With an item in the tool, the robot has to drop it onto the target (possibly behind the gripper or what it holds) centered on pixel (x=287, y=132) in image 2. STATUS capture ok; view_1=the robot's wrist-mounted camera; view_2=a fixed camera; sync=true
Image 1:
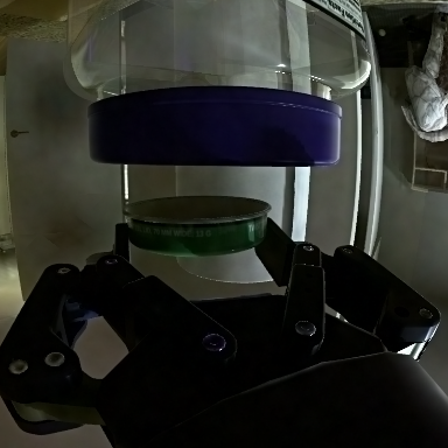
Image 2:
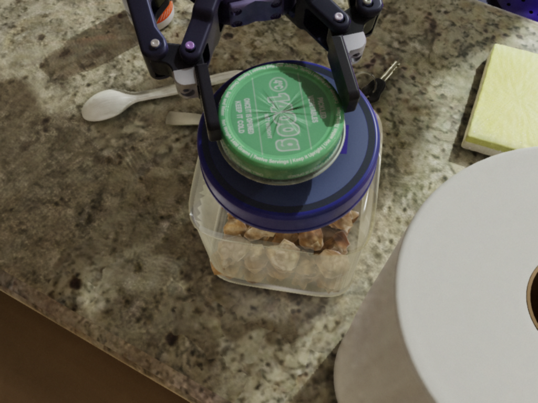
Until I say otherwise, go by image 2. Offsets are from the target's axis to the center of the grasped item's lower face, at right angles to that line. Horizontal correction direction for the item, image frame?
right
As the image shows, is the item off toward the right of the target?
No
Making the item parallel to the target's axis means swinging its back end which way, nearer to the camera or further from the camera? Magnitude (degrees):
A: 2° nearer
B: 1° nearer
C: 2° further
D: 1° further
A
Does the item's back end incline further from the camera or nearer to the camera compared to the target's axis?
Further
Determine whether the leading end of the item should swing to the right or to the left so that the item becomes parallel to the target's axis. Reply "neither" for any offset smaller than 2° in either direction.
neither
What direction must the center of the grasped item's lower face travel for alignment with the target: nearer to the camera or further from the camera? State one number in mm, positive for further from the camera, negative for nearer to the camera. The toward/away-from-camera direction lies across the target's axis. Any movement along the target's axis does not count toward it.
10.5
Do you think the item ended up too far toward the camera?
Yes
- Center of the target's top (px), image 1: [214, 159]
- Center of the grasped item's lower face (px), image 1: [196, 204]
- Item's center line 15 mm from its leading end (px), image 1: [197, 233]
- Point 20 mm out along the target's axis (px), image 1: [214, 201]
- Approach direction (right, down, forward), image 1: [-0.02, -0.98, -0.18]
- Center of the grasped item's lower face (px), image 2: [280, 128]
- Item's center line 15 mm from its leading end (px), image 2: [280, 113]
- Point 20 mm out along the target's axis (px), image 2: [287, 115]
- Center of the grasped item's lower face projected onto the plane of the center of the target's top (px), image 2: [280, 147]
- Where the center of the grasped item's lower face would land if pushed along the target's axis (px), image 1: [196, 158]
